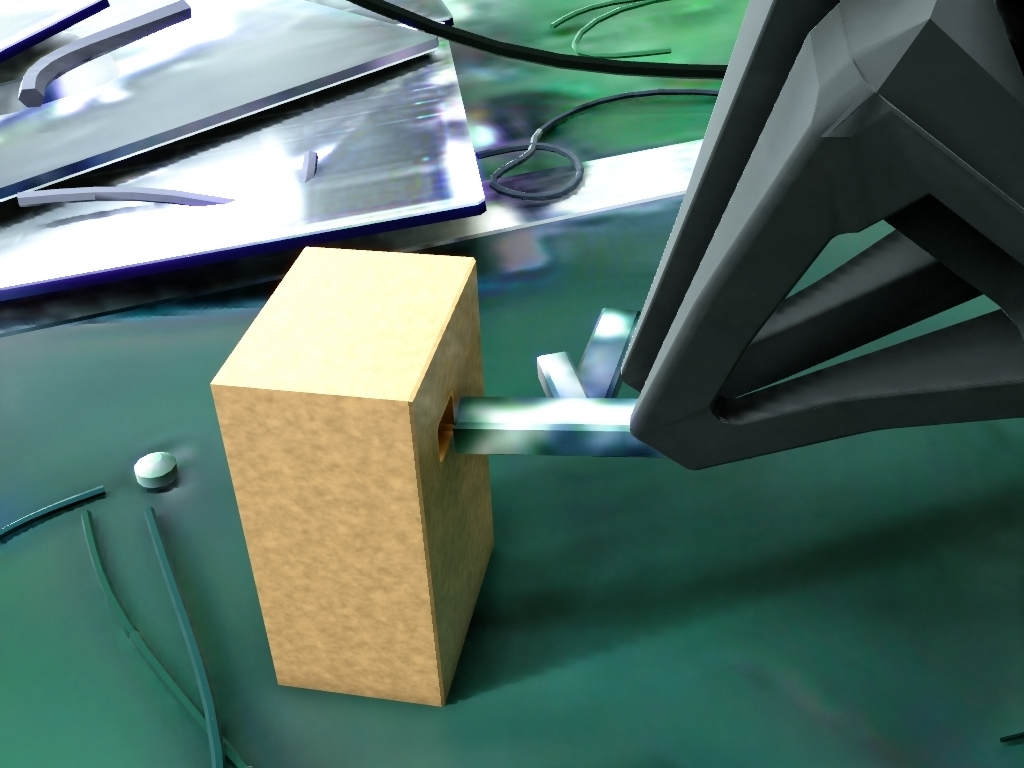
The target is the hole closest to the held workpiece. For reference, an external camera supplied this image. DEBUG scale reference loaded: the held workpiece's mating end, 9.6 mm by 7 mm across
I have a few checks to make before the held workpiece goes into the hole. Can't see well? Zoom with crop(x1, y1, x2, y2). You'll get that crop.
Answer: crop(400, 300, 710, 610)
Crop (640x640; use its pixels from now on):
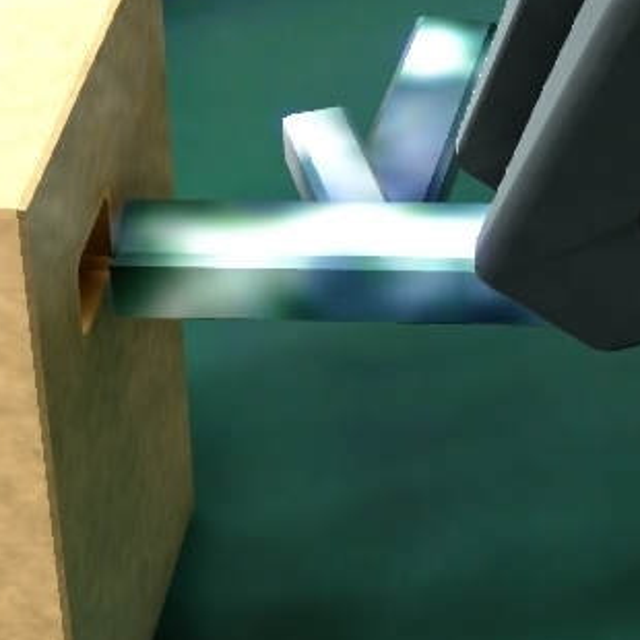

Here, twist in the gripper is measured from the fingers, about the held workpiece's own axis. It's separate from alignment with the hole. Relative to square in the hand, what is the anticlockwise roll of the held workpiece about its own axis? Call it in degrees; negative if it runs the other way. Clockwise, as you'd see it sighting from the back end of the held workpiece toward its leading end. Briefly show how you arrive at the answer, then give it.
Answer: Across its leading end, its midline runs from [113, 224] to [121, 289]
Square in the fingers, that would run from [112, 227] to [122, 286]
So it's rolled about 6° clockwise
So: -6

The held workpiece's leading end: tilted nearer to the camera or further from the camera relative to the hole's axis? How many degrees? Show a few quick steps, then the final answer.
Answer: If it were straight, the held workpiece would be seen about 77° from end-on
It's seen about 77° from end-on
Its back end leans 77 - 77 = 0°
So: 0°

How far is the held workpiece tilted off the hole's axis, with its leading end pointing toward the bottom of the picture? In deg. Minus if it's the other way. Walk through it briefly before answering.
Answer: Leading end at [117, 257]
20 mm back along its center line: [351, 269]
If it were straight, that would be at [350, 278]
The difference has a component of 9.3 px toward the top of the picture
At about 12.0 px/mm, that's 9.3 / 12.0 = 0.8 mm
Its back end leans asin(0.8 / 20) = 2° that way, so its leading end points toward the bottom of the picture
So: 2

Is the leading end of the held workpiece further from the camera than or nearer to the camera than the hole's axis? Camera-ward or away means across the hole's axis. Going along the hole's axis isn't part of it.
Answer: Further

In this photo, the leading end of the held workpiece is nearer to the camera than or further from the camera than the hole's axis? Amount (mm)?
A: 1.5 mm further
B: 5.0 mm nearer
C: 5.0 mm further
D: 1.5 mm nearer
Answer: C
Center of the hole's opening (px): [95, 265]
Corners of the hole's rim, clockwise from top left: [106, 192], [113, 265], [83, 340], [76, 266]
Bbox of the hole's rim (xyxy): [76, 192, 113, 340]
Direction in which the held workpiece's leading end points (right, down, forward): [-0.98, -0.04, 0.17]

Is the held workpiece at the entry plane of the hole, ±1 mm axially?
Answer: Yes
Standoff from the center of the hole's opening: 0.7 mm
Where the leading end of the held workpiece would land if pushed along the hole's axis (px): [109, 256]
